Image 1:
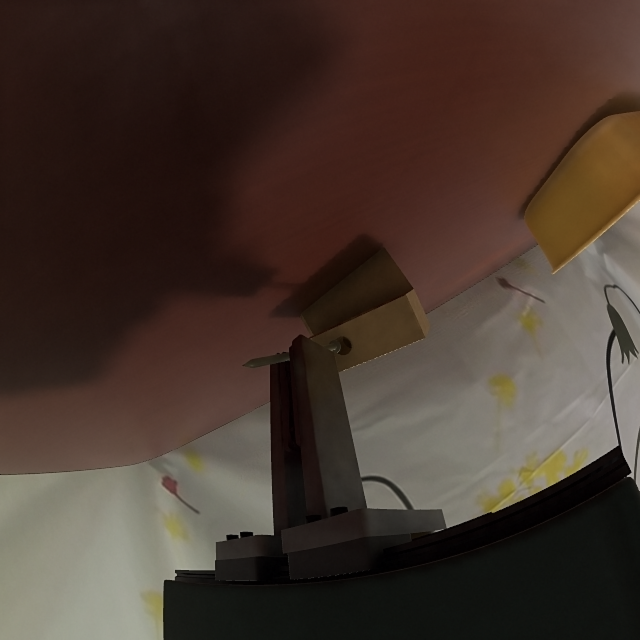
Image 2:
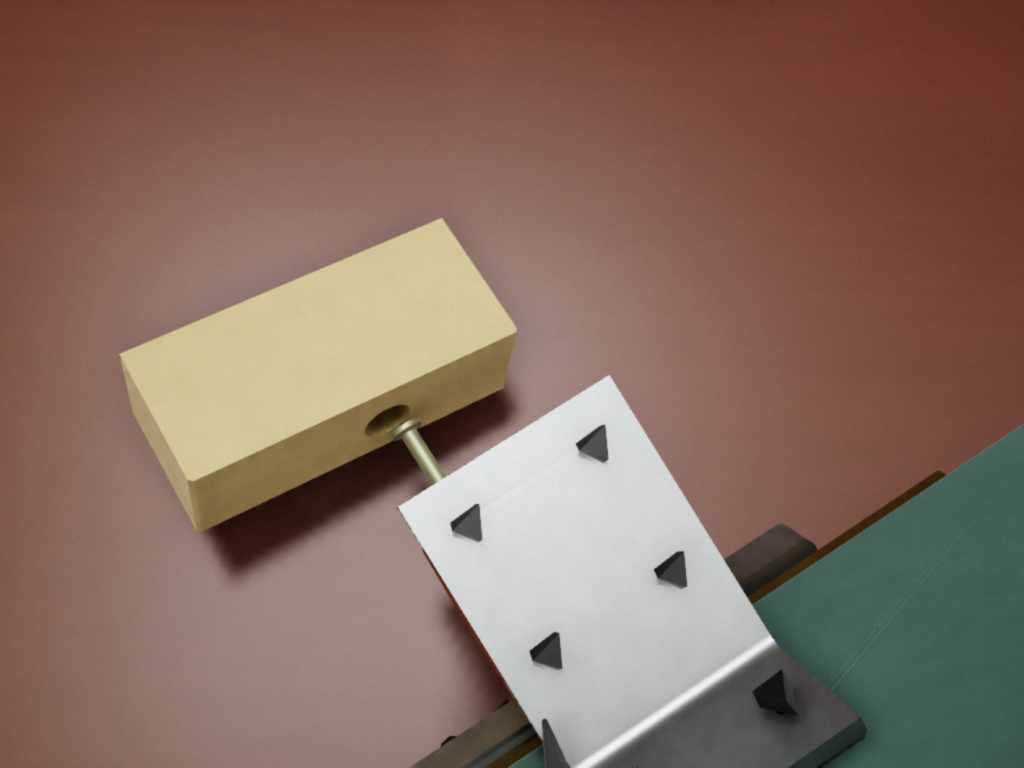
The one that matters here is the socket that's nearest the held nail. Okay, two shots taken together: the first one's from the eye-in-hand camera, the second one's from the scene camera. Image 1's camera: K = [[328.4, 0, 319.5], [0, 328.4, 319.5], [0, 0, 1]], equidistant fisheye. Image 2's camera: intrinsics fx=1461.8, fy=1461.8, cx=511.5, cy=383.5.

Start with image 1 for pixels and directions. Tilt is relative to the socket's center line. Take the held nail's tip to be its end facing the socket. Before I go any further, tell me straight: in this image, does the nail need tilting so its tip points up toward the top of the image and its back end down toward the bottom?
Yes
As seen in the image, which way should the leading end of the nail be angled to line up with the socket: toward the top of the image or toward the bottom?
top
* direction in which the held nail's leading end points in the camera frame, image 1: [0.53, -0.04, 0.85]
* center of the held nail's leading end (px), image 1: (335, 346)
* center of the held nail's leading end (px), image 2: (404, 427)
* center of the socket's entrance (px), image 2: (387, 420)
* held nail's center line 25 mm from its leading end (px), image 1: (304, 352)
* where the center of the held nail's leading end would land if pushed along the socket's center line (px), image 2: (399, 418)
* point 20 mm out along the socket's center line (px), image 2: (443, 512)
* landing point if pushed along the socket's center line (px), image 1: (336, 345)
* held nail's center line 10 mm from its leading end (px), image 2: (434, 474)
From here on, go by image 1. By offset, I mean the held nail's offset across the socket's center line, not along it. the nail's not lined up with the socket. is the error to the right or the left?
to the left
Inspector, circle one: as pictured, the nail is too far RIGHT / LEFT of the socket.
Left
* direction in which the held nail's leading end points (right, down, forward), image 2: [-0.54, -0.82, 0.18]
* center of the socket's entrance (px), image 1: (342, 345)
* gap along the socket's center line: 2.0 mm
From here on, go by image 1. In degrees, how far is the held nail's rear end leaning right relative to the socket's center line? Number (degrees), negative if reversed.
-8
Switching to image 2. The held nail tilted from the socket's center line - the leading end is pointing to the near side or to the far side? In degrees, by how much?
11 deg to the near side
